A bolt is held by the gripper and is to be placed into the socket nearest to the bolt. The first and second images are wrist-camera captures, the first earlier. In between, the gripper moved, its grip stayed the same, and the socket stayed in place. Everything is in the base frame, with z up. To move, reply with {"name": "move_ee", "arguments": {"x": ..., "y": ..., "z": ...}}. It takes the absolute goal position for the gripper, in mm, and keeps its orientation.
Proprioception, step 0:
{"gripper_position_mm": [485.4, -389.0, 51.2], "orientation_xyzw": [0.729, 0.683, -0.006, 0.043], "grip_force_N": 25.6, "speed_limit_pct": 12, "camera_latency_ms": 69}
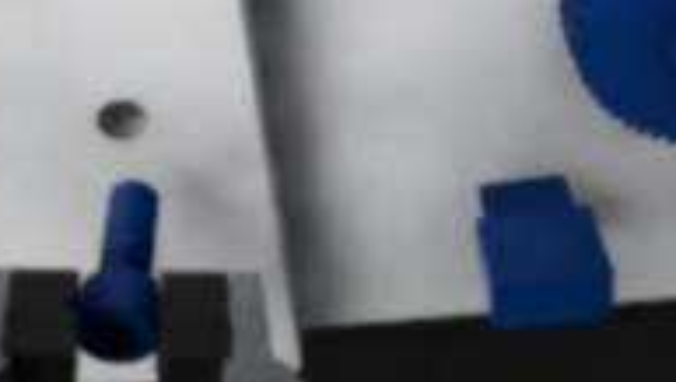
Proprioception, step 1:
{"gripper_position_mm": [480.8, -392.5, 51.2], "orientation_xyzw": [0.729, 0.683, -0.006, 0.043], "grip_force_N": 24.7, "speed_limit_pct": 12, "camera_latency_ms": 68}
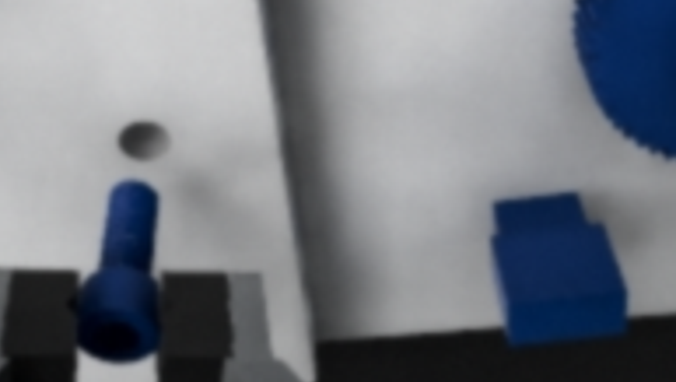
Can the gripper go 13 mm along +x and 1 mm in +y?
{"name": "move_ee", "arguments": {"x": 493.8, "y": -391.5, "z": 51.2}}
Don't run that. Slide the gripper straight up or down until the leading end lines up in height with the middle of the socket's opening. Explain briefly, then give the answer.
Now at [480.8, -392.5, 51.2]
Move by [0.0, 0.0, -11.3]
x: 480.8 + 0.0 = 480.8
y: -392.5 + 0.0 = -392.5
z: 51.2 - 11.3 = 39.9
So: {"name": "move_ee", "arguments": {"x": 480.8, "y": -392.5, "z": 39.9}}
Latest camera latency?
68 ms
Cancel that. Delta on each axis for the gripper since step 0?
[-4.6, -3.5, 0.0]
